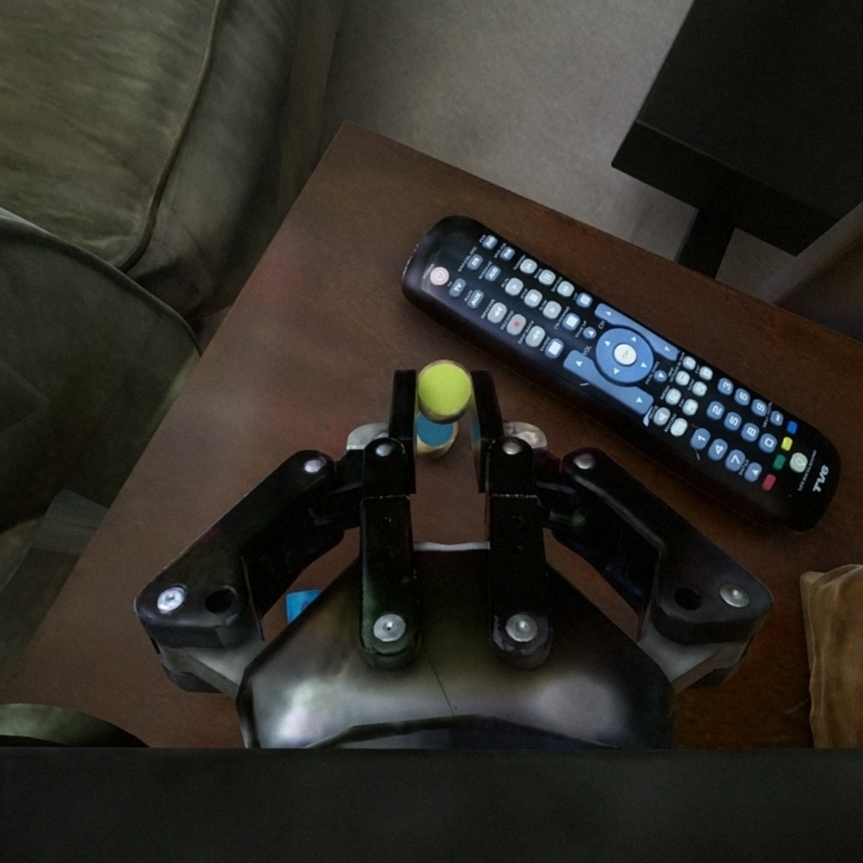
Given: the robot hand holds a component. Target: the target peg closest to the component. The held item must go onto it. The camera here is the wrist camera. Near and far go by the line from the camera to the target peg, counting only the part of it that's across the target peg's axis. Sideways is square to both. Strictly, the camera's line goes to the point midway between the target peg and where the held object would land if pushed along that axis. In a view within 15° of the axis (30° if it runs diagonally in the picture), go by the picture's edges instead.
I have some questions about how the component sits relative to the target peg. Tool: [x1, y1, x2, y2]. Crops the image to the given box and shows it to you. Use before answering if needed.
[350, 320, 510, 480]
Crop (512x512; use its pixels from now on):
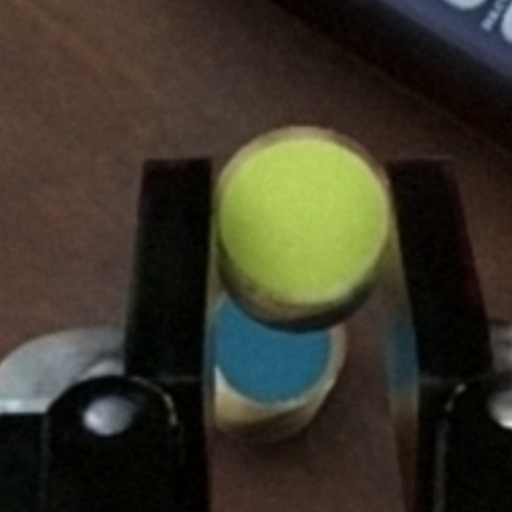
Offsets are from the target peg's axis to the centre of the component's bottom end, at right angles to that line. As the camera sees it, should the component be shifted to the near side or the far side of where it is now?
the far side
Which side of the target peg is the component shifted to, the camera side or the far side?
The camera side, 3.0 mm.
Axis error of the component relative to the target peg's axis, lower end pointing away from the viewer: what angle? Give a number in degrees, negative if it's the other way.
+12
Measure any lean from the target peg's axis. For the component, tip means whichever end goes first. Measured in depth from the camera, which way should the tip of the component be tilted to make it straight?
Toward the camera
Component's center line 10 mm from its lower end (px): (301, 233)
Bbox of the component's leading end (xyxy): [214, 169, 383, 335]
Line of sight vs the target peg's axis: 20°
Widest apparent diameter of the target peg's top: 143 px
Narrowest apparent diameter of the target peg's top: 133 px
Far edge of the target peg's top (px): (303, 273)
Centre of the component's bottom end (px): (299, 252)
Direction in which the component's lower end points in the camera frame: [0.00, 0.15, 0.99]
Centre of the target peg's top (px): (276, 335)
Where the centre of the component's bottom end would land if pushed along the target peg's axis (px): (256, 350)
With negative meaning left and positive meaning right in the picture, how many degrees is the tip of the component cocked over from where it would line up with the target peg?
3°
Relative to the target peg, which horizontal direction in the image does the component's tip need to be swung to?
Left
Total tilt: 12°
